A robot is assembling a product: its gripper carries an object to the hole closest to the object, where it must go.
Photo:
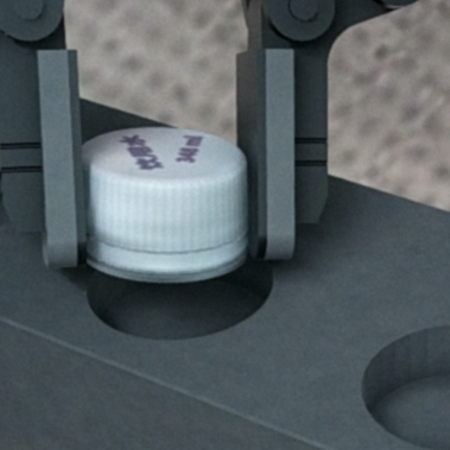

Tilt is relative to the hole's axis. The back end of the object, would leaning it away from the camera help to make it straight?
No

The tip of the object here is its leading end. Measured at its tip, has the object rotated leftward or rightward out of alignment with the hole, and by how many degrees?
Leftward, 7°

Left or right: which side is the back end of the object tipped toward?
Right

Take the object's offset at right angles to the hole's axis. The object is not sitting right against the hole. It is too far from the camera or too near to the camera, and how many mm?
Too far from the camera, by 2 mm.

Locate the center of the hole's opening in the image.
(180, 283)

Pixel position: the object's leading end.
(164, 248)

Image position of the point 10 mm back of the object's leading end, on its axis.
(164, 197)

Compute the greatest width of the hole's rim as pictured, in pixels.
187

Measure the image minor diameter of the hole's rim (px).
106

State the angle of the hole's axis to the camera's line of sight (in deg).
55

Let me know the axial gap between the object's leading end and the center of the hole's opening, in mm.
7

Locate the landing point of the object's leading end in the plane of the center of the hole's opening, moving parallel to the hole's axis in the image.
(168, 279)

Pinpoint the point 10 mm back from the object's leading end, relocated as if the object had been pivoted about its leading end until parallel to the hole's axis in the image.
(158, 202)
